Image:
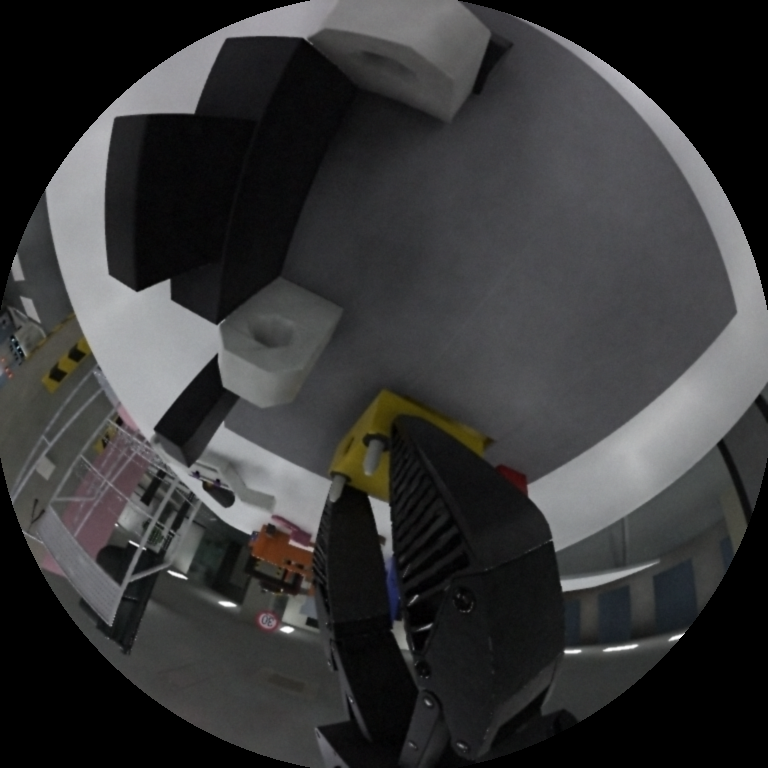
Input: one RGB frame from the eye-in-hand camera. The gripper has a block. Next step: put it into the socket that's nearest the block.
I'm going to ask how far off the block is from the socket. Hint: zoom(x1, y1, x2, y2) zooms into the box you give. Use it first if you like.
zoom(290, 250, 580, 540)
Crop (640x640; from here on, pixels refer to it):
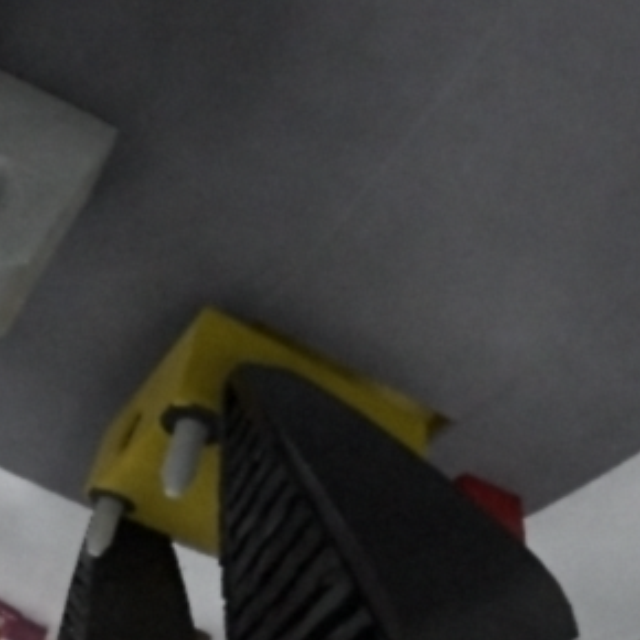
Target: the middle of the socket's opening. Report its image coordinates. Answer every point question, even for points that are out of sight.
[294, 435]
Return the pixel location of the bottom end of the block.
[256, 423]
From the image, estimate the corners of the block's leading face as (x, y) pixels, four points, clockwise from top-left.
[207, 301], [425, 418], [288, 503], [110, 422]
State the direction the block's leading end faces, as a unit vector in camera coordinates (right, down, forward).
[0.21, -0.67, 0.71]
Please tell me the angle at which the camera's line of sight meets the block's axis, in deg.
56°
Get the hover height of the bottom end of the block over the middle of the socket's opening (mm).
5.2 mm
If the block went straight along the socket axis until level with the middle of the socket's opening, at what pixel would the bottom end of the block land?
[259, 402]
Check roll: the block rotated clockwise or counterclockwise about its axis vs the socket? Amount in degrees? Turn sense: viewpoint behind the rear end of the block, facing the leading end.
clockwise, 1°
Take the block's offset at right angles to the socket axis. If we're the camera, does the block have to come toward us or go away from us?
away from us
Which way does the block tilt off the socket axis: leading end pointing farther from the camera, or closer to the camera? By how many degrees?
closer, 1°
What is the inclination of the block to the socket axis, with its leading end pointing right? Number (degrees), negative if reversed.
1
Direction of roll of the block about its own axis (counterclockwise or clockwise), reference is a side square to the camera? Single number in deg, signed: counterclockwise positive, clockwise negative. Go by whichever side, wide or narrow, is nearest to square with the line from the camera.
-25
